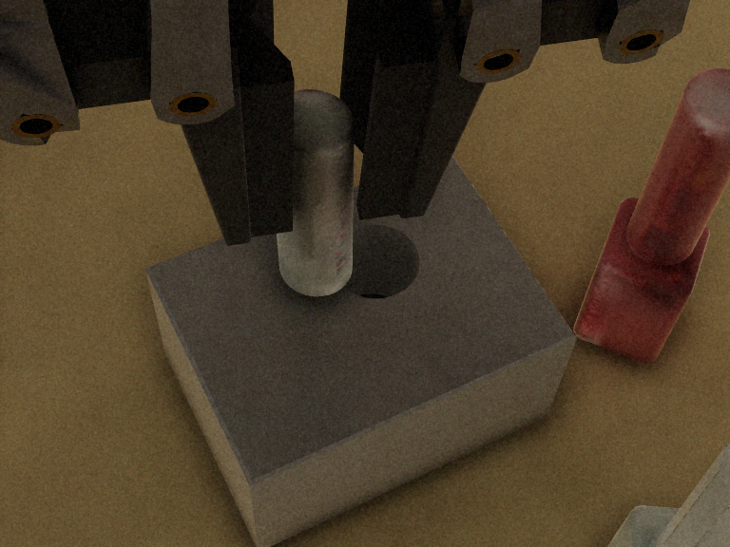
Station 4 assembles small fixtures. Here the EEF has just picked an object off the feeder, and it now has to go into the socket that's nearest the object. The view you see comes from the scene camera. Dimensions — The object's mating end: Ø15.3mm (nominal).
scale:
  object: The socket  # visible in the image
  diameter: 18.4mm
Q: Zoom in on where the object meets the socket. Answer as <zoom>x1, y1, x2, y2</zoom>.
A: <zoom>80, 60, 470, 450</zoom>
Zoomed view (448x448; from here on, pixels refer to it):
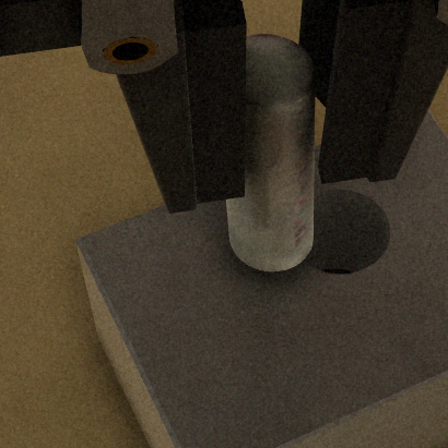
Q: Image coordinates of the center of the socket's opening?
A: [339, 230]
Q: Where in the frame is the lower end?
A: [271, 241]
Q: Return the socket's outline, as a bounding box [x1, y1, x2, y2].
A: [289, 189, 390, 273]
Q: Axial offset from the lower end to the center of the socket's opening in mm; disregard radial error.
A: 3.0 mm
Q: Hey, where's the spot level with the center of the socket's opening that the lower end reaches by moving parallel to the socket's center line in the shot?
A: [271, 250]
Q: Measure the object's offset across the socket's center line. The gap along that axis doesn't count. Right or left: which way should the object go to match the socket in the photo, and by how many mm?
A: Right, 12.2 mm
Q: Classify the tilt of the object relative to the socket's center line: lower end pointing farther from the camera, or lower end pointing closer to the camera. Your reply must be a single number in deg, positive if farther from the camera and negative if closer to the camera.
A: -2
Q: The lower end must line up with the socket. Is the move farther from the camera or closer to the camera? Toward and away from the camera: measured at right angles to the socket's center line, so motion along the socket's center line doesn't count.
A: Farther
